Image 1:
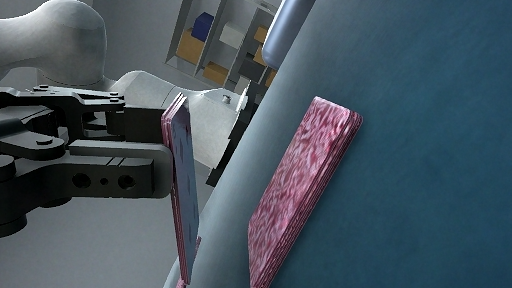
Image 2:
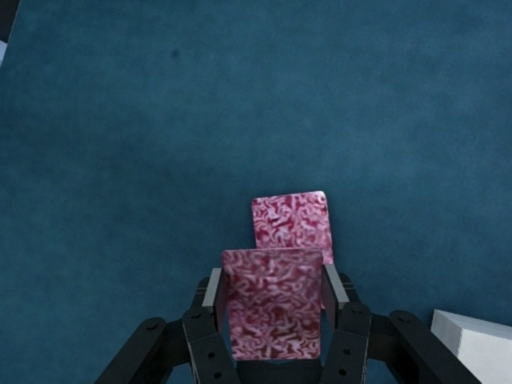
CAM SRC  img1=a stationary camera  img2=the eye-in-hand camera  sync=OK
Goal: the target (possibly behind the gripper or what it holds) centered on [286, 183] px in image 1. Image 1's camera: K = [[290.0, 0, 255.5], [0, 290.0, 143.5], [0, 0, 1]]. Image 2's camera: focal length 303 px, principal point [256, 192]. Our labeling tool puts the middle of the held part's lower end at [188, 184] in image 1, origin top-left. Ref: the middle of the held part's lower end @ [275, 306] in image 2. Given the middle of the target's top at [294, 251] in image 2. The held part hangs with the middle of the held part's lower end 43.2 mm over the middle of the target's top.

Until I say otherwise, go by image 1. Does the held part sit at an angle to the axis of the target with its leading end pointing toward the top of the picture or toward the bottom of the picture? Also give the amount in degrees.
26.1° up
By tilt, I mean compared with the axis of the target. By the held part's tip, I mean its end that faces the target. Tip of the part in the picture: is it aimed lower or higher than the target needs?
higher
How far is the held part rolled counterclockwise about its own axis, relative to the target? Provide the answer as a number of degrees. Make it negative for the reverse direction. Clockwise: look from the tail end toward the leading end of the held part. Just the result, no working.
-3.9
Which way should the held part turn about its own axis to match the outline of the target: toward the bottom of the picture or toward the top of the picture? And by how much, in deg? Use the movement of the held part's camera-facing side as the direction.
3.9° up
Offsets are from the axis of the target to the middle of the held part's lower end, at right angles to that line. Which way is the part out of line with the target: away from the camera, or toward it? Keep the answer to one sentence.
It is out of line away from the camera.
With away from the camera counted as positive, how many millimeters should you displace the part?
-24.4 mm
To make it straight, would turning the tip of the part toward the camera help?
No
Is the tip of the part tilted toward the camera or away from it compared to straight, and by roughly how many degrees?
Toward the camera, 7.4°
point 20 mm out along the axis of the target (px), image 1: [249, 166]
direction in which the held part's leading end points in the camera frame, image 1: [1.00, -0.04, 0.09]
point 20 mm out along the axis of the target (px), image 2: [294, 255]
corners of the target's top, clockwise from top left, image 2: [251, 198], [325, 189], [340, 307], [263, 313]
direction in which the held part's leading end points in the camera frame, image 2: [0.01, -0.39, 0.92]
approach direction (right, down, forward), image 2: [0.13, 0.06, 0.99]
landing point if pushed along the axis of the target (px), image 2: [278, 289]
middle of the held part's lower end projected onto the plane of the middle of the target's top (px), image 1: [260, 213]
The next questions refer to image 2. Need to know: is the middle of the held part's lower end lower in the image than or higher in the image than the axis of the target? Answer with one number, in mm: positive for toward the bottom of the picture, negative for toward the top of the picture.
+29.1
